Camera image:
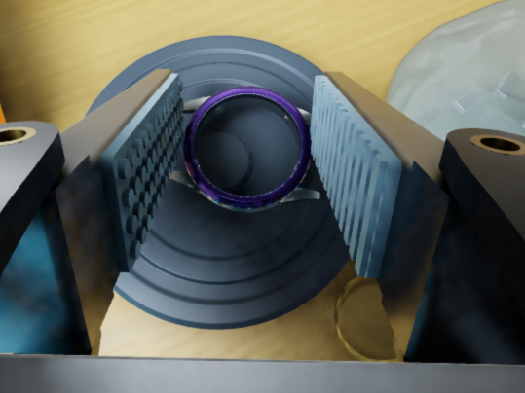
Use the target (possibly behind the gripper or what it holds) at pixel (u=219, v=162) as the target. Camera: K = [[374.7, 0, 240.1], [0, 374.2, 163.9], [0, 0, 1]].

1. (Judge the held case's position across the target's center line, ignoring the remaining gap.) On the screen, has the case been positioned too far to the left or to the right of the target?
It has been positioned too far to the right.

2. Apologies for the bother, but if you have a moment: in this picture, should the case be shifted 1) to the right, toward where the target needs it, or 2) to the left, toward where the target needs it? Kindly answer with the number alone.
2

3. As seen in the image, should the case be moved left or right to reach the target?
Left

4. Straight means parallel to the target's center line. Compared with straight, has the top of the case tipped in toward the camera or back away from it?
It has tipped 3 degrees in toward the camera.

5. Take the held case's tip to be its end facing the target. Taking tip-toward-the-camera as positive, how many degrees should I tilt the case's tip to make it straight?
3 degrees

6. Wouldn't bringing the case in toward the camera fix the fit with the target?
No

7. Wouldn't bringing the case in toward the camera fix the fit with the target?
No

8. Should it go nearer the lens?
No
